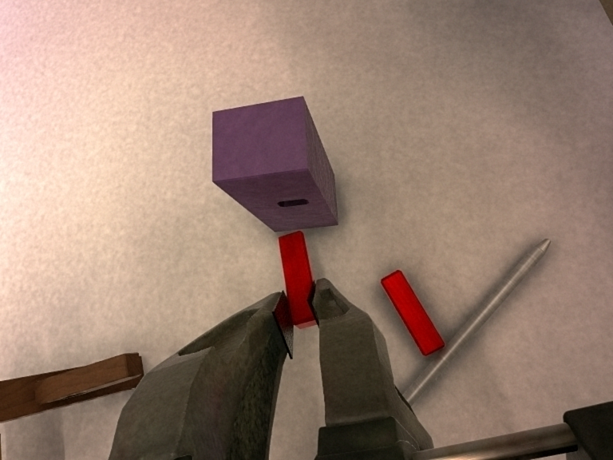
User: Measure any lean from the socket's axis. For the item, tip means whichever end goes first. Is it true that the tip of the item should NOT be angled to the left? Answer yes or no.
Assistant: yes

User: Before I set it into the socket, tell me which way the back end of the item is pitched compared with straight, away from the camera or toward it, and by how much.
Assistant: Toward the camera by 13.7°

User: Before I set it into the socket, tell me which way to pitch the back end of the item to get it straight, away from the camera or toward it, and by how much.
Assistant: Away from the camera by 13.7°

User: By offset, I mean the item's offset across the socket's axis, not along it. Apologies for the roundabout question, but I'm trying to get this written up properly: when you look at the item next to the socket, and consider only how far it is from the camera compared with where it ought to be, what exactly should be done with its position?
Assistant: Move it closer to the camera

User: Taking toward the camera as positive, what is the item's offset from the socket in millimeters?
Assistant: -7.0 mm

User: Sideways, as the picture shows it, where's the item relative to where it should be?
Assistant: Too far left

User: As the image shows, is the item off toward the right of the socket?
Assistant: No
